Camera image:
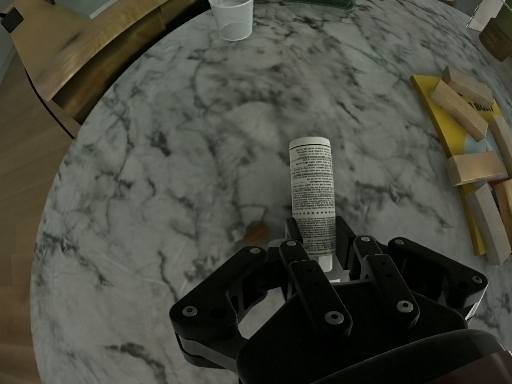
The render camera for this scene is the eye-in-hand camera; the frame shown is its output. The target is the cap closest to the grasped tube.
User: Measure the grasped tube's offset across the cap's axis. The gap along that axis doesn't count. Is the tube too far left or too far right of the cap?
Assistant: left
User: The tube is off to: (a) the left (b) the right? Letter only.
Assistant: a
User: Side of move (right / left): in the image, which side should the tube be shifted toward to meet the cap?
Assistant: Right
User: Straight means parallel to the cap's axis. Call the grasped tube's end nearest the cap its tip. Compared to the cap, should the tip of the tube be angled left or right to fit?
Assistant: Right.
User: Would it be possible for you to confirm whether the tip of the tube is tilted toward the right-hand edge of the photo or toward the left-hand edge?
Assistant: It is tilted toward the left-hand edge.
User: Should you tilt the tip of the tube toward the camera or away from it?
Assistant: toward
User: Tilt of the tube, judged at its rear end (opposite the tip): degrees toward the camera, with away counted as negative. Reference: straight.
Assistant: 13°
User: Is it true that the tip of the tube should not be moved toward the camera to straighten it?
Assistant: No
